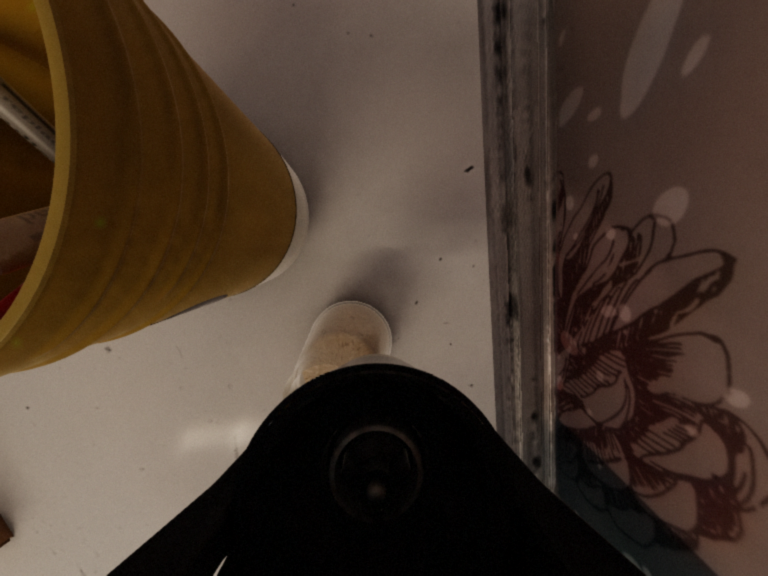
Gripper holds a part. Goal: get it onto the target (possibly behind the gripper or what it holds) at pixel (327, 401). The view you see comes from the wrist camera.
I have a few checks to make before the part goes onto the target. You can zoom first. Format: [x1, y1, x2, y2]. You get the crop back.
[130, 186, 520, 576]
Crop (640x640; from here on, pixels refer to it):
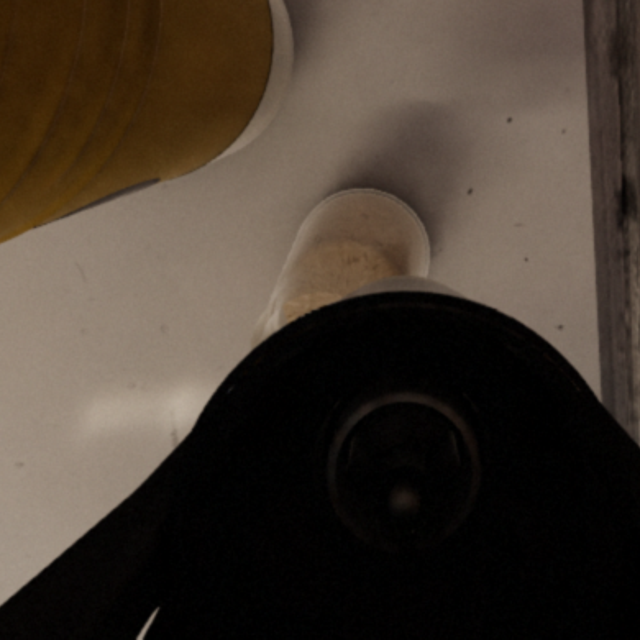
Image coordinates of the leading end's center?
(403, 366)
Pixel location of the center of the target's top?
(323, 353)
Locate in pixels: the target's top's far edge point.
(309, 420)
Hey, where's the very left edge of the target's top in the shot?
(250, 338)
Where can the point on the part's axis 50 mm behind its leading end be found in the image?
(404, 509)
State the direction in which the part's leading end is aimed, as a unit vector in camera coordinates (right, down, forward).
[-0.03, 0.06, 1.00]
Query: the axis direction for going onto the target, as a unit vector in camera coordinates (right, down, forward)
[0.00, -0.13, 0.99]
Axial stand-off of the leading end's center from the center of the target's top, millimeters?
5 mm
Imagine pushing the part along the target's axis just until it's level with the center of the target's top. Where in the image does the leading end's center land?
(404, 355)
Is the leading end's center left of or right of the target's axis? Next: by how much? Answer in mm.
right, 21 mm
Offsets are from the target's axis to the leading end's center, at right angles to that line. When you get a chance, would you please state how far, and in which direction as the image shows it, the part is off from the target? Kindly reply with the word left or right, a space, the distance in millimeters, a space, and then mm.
right 21 mm
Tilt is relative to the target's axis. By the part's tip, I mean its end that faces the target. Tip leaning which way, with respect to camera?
Away from the camera.
